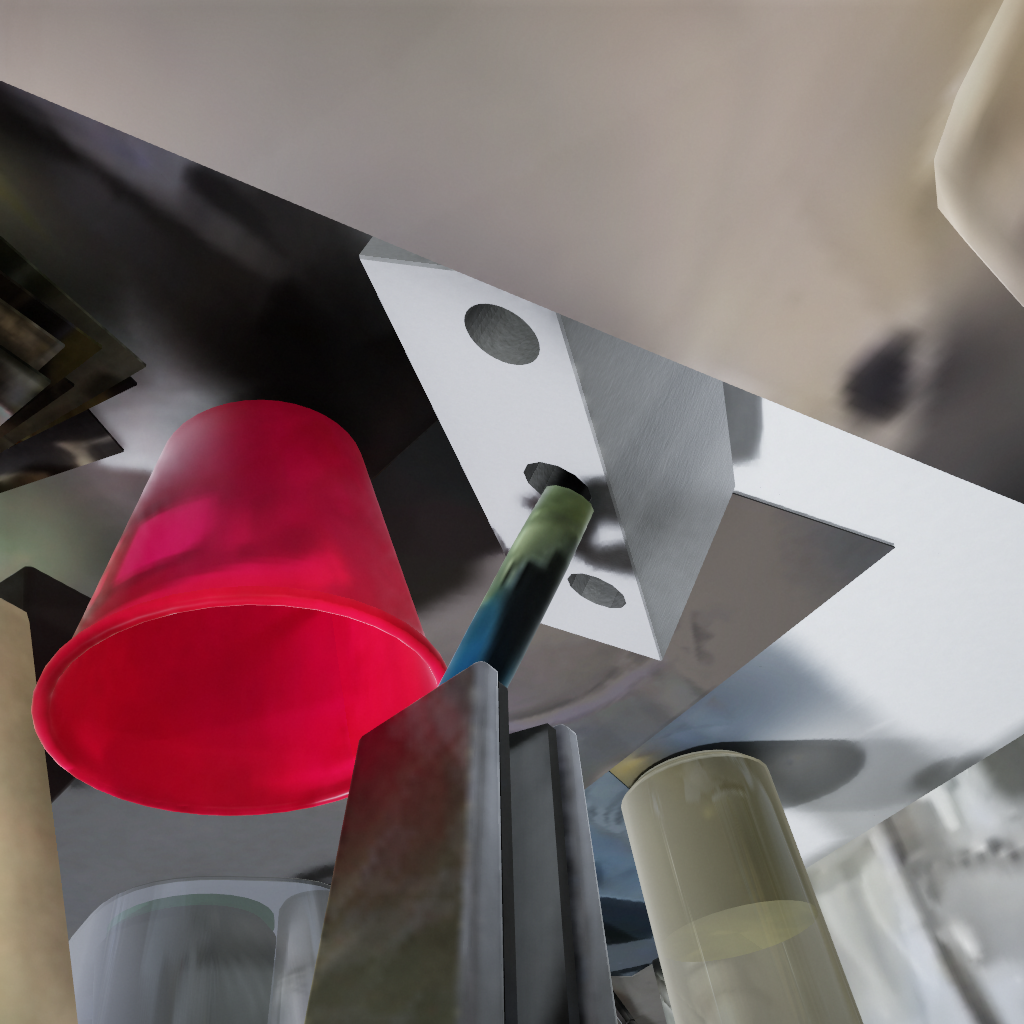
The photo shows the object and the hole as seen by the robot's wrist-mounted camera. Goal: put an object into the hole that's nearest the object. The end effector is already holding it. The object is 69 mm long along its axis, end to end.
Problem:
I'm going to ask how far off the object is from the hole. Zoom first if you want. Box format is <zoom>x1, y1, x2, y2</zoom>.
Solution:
<zoom>420, 410, 700, 690</zoom>
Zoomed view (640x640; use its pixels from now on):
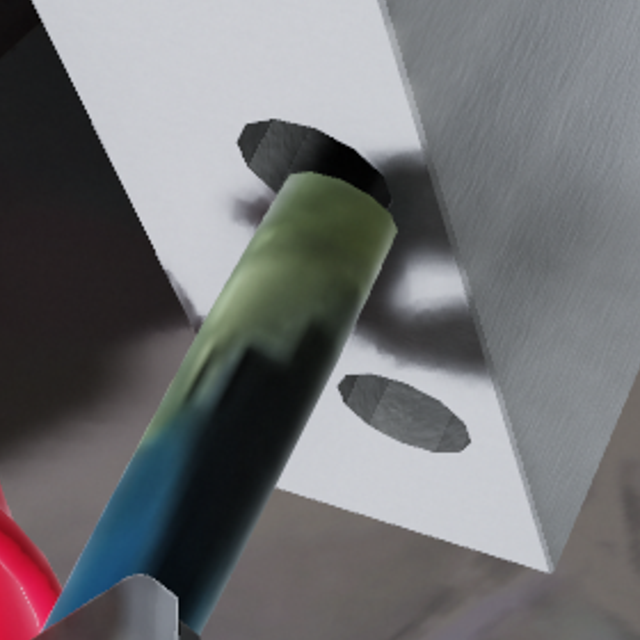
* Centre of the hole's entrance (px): [313, 172]
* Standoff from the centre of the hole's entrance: 1.5 mm

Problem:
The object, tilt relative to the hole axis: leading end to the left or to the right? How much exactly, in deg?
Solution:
0°
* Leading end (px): [340, 207]
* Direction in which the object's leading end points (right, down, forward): [0.44, -0.81, 0.39]
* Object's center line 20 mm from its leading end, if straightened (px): [230, 421]

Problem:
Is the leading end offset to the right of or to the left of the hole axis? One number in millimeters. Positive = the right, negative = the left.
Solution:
3.1
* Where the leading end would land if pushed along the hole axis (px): [348, 192]

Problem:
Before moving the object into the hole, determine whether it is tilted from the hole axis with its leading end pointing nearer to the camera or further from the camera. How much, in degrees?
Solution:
Nearer, 3°

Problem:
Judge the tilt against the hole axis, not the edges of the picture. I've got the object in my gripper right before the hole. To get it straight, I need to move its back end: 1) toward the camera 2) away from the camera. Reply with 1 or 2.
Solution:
1
